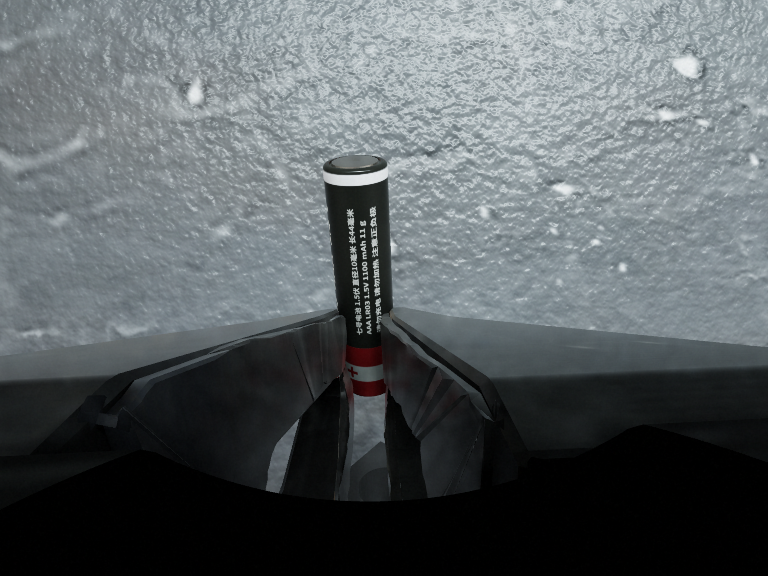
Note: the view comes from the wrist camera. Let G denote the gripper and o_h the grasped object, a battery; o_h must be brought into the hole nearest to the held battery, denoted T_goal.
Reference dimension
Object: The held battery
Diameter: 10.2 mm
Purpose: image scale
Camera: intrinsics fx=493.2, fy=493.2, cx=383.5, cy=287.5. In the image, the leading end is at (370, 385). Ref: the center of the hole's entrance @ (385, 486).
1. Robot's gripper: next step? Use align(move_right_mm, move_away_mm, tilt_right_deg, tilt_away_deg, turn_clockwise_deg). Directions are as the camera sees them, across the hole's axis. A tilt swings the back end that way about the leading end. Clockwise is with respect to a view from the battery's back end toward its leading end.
align(1.8, 2.0, 0, 7, 0)
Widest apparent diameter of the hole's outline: 55 px
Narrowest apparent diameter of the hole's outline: 40 px
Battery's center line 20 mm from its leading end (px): (364, 298)
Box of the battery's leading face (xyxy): [345, 370, 395, 402]
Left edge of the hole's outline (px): (357, 488)
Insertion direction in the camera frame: [0.04, 0.93, 0.36]
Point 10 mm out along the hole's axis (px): (383, 450)
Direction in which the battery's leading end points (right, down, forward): [0.04, 0.88, 0.47]
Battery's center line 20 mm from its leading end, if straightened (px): (365, 292)
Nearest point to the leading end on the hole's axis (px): (379, 379)
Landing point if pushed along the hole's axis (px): (377, 494)
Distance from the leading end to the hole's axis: 2.7 mm
